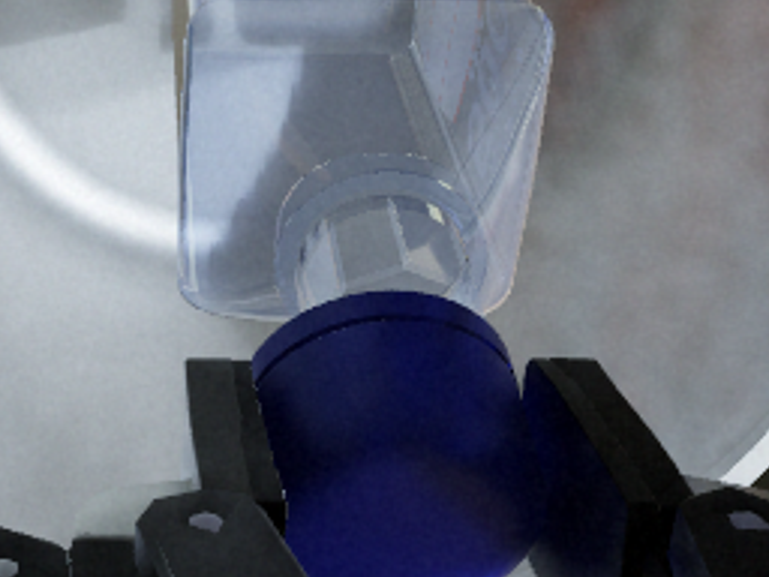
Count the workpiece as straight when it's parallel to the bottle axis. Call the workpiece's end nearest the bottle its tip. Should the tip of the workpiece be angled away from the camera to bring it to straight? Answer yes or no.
yes
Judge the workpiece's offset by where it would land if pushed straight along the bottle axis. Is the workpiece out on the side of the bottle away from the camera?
No
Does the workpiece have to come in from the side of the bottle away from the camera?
No
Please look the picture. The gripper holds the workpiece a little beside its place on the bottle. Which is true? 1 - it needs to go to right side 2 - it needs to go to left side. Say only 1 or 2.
1
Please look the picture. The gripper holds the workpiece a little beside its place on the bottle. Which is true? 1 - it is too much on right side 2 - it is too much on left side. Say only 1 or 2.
2
